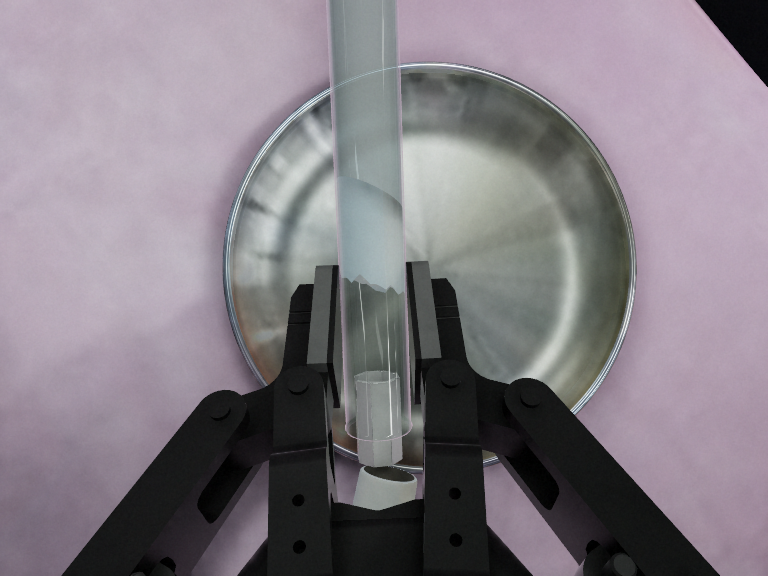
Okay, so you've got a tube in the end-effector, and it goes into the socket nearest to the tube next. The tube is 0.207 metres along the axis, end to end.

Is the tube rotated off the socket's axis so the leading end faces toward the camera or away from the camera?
Away
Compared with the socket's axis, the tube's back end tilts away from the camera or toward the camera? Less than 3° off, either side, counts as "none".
Toward
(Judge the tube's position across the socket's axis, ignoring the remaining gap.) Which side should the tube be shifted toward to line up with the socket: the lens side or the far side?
the lens side
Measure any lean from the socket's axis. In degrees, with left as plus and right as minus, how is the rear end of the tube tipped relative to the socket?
+12°
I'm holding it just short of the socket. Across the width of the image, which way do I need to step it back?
To the right.
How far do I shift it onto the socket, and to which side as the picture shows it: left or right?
3.7 mm to the right
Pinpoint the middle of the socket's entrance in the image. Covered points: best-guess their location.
(389, 473)
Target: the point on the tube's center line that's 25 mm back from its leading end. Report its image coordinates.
(376, 380)
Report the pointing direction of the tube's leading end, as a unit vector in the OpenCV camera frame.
[0.04, 0.99, 0.14]
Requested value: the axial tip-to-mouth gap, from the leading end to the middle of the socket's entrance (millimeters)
3.8
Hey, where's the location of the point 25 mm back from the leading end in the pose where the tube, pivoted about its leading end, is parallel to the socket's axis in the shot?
(394, 378)
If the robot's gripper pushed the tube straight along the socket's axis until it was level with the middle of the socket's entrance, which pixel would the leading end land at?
(377, 469)
